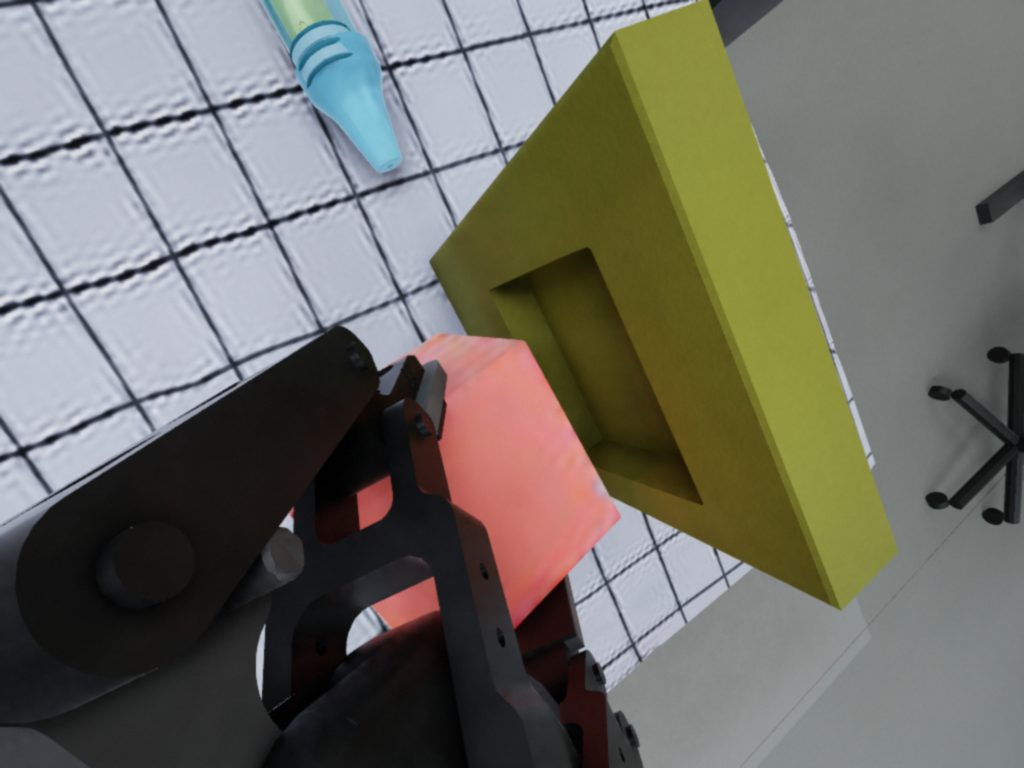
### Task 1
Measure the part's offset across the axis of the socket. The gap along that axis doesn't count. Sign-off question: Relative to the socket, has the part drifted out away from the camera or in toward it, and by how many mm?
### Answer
Out away from the camera, 29.2 mm
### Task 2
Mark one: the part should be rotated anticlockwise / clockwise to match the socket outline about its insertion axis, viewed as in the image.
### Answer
anticlockwise
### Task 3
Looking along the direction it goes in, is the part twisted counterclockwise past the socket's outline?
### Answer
No.
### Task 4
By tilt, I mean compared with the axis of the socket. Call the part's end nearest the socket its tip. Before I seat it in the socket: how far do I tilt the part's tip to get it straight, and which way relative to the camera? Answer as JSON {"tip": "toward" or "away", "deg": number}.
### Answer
{"tip": "toward", "deg": 2.8}
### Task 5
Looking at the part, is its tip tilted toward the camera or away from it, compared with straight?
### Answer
away
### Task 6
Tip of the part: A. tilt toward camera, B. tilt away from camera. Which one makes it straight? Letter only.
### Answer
A
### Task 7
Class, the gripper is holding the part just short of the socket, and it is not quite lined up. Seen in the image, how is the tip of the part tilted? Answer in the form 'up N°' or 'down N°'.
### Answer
up 6.6°
